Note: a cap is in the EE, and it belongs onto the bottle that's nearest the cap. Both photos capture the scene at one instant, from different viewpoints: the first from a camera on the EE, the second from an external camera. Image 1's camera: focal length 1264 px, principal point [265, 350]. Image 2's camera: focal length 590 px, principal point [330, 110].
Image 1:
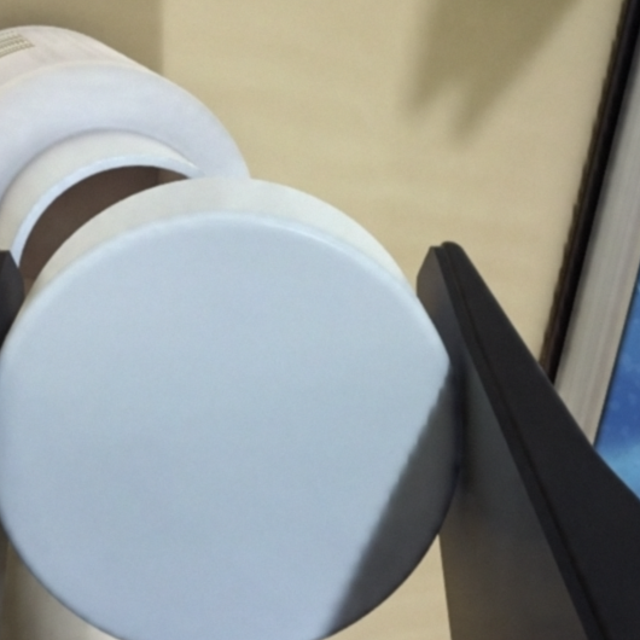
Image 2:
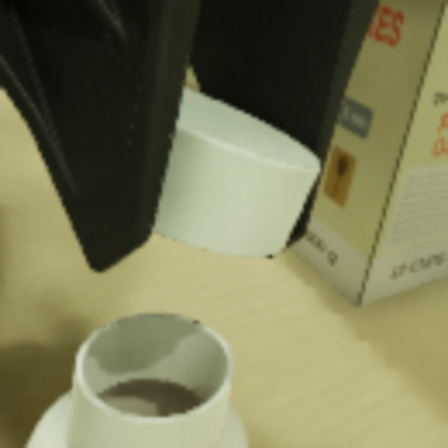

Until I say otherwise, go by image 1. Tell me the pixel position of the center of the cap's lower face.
[222, 387]
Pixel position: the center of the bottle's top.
[135, 281]
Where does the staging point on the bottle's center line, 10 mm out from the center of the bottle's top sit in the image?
[152, 303]
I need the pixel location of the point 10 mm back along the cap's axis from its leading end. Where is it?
[223, 419]
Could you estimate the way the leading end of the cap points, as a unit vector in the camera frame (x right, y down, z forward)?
[-0.04, -0.29, 0.96]
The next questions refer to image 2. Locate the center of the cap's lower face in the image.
[185, 200]
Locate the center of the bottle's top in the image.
[158, 360]
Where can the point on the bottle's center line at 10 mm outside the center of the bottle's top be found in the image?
[165, 322]
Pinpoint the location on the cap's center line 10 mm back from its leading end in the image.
[205, 156]
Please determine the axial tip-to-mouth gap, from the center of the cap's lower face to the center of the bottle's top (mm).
39.7
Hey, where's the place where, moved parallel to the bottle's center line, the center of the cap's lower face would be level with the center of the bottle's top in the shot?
[156, 361]
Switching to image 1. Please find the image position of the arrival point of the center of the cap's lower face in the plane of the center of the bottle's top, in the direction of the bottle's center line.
[139, 282]
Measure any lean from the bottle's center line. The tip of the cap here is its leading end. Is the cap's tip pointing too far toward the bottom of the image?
Yes
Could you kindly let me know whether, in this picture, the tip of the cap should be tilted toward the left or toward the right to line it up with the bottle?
The tip should be tilted toward the left.
